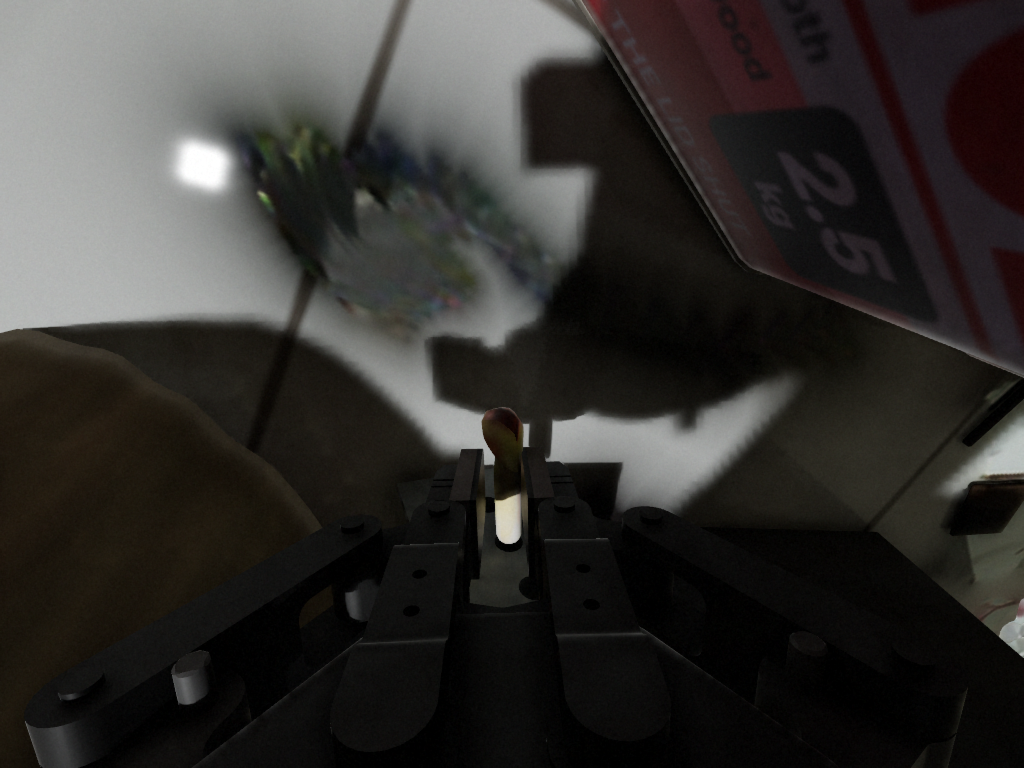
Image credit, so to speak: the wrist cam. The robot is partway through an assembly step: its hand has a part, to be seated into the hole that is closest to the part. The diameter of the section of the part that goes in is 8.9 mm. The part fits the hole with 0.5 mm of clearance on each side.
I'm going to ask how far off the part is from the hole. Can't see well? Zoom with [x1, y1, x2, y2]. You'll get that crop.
[440, 460, 590, 610]
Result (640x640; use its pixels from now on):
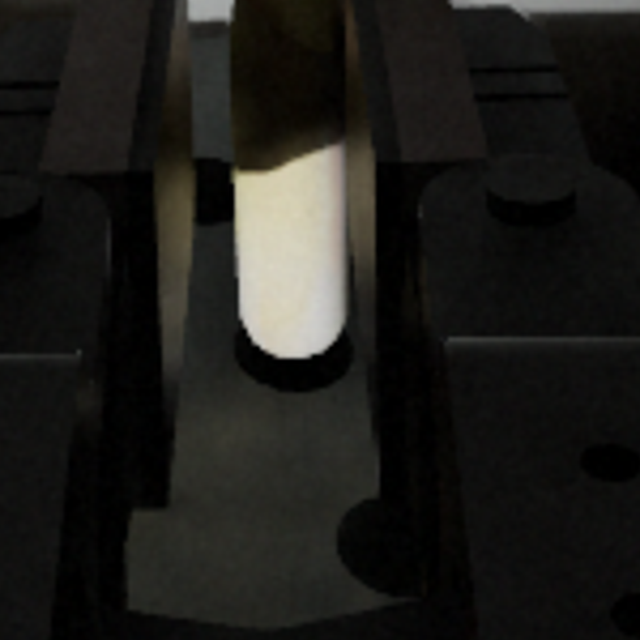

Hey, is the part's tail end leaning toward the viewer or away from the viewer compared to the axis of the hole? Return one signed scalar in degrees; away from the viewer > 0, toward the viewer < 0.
-12

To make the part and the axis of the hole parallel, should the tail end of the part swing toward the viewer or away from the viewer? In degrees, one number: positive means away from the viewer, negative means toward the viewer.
12

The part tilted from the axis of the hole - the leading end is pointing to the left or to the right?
Right
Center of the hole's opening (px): (293,349)
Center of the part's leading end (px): (294,321)
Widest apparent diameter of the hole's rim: 120 px
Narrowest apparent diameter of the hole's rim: 83 px
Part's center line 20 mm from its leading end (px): (289,154)
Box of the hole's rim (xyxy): [233, 308, 353, 392]
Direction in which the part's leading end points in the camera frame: [0.02, 0.82, 0.58]
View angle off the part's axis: 38°
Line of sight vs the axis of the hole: 49°
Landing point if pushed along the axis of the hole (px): (292,344)
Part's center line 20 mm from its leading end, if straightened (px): (315,121)
